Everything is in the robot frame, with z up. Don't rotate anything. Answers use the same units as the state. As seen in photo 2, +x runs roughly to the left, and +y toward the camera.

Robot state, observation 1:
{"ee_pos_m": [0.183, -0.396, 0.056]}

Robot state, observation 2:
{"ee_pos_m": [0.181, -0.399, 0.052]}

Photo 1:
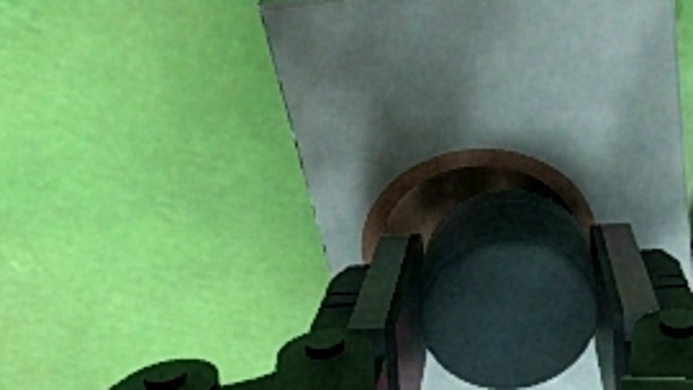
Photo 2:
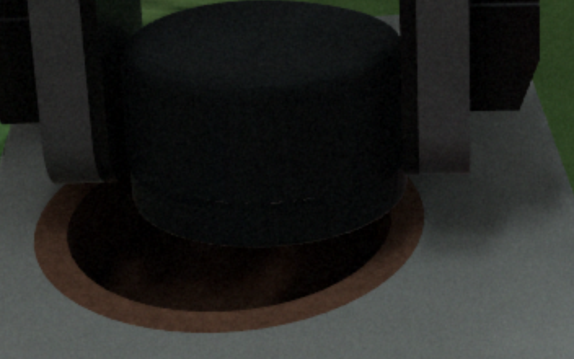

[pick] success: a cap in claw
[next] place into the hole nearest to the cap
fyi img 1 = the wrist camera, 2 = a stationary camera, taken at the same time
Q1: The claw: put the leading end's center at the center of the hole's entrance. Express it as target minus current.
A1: [0.005, -0.001, -0.004]
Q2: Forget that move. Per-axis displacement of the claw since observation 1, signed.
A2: [-0.002, -0.003, -0.004]
